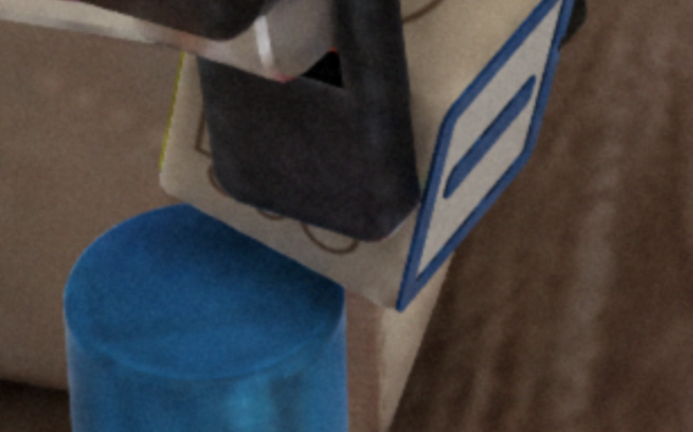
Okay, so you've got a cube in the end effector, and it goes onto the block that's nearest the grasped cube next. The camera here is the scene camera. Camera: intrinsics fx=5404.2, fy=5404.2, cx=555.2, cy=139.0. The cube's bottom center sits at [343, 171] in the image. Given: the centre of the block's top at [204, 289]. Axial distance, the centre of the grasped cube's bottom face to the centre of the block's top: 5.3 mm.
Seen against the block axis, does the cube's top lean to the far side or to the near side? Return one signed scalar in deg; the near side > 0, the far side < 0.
+5.3
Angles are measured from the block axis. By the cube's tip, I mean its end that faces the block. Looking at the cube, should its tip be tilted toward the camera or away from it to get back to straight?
toward
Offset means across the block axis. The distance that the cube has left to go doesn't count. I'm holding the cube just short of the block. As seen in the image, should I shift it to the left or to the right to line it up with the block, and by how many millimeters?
To the left, 15.1 mm
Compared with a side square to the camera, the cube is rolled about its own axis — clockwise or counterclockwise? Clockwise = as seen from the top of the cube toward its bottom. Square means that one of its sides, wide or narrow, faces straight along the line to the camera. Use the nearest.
clockwise
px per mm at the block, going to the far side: 6.4
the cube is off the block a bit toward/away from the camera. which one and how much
away, 11.8 mm
